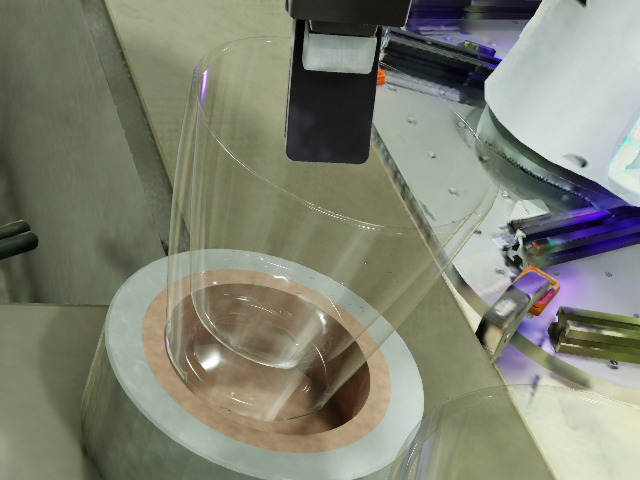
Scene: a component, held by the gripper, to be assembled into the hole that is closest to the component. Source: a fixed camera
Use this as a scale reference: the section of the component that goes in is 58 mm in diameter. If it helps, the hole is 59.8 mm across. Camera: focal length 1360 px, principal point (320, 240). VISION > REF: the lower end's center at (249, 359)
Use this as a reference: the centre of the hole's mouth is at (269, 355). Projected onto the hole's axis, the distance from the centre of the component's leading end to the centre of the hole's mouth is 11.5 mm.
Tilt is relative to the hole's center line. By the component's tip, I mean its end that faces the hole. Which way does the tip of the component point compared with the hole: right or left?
Left
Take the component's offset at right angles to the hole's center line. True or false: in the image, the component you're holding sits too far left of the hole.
True
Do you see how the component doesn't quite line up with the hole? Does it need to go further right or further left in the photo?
It needs to go further right.
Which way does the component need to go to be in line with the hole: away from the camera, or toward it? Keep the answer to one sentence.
It needs to go away from the camera.
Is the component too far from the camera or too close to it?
Too close to the camera, by 18.1 mm.
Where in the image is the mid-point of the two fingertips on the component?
(324, 149)
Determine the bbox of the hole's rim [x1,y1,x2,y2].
[164, 283, 370, 434]
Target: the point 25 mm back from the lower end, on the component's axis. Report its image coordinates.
(280, 289)
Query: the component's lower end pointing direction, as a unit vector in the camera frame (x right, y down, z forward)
[-0.34, 0.75, 0.56]
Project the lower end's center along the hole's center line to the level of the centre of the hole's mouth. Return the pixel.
(237, 389)
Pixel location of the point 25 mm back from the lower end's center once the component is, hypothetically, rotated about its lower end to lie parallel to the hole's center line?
(277, 288)
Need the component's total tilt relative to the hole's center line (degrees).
2°
